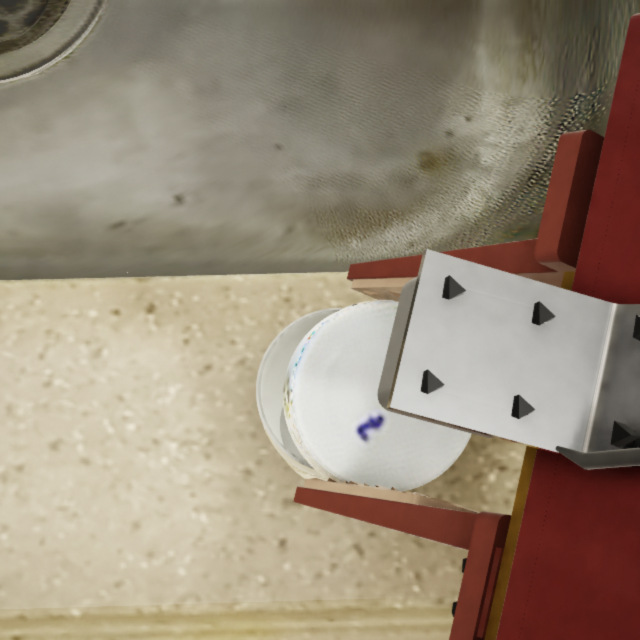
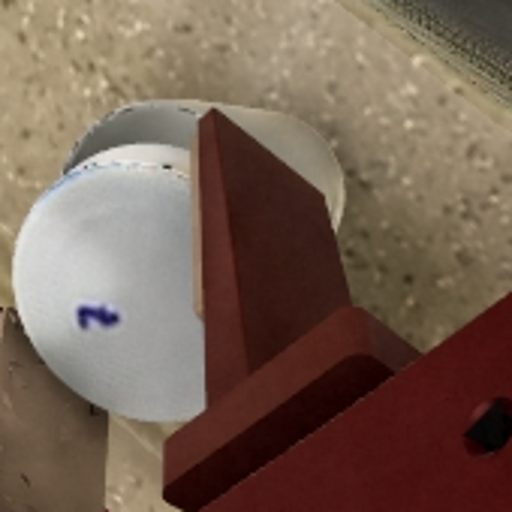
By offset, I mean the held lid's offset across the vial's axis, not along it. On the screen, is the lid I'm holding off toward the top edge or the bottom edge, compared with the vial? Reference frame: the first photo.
bottom

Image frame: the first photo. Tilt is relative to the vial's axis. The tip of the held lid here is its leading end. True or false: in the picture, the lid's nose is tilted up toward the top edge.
True

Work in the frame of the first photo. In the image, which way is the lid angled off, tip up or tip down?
Tip up

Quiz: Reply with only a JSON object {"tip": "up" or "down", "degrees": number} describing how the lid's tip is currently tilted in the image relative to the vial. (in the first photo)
{"tip": "up", "degrees": 6}

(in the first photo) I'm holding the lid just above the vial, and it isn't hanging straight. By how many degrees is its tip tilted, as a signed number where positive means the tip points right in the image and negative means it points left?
-12°

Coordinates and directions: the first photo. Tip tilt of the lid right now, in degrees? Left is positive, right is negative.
+12°

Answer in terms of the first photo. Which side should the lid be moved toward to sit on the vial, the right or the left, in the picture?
left

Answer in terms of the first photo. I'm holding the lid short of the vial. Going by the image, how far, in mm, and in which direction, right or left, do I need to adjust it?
8 mm, left

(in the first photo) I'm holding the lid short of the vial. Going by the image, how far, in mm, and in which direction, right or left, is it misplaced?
8 mm, right
